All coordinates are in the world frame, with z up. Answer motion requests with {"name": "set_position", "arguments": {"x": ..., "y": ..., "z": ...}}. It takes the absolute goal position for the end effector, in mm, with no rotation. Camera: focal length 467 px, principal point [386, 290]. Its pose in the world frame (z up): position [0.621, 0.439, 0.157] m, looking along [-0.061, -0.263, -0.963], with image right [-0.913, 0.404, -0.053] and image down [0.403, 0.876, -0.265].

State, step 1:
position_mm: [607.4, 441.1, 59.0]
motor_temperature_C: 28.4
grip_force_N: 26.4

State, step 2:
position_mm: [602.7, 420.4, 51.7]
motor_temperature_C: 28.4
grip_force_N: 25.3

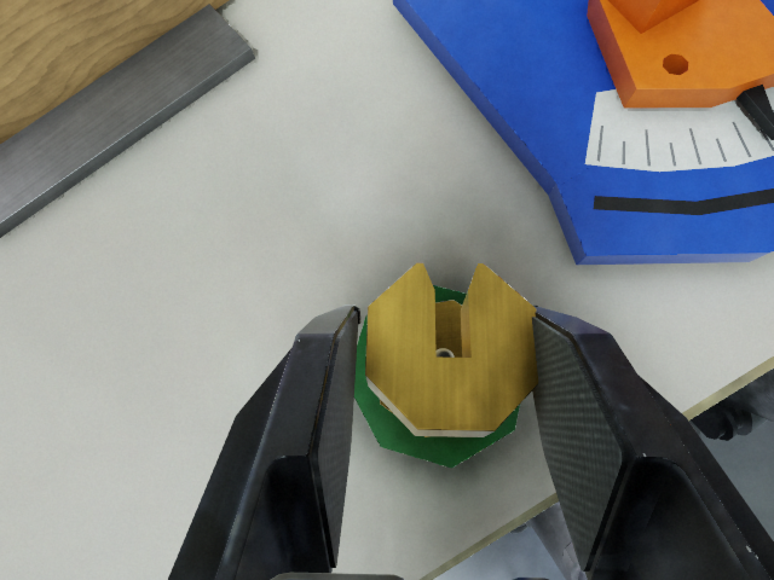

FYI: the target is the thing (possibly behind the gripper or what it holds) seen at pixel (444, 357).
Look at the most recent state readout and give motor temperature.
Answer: 28.4 C

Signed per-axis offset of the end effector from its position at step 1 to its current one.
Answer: [-4.7, -20.7, -7.3]

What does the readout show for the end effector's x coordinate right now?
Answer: 602.7

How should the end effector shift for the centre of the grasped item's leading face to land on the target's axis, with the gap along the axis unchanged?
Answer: {"name": "set_position", "arguments": {"x": 603.0, "y": 420.2, "z": 51.7}}
